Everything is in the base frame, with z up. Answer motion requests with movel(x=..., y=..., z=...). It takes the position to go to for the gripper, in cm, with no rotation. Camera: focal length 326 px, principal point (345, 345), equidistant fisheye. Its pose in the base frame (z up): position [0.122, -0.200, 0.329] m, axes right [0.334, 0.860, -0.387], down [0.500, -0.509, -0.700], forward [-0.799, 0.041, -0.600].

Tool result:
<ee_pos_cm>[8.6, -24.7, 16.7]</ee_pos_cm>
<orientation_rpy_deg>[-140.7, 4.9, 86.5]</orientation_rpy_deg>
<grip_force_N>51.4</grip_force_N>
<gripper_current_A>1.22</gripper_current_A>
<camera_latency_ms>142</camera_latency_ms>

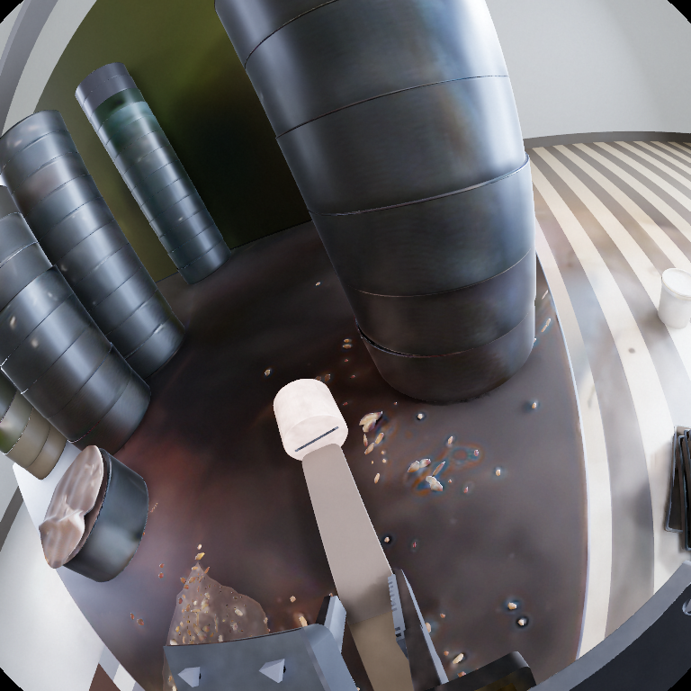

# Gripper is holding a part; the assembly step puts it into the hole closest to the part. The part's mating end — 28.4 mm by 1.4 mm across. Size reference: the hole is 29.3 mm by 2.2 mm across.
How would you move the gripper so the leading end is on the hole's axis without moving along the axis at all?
movel(x=8.6, y=-24.6, z=16.7)
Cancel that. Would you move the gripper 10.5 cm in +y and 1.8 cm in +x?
movel(x=10.4, y=-14.2, z=16.7)
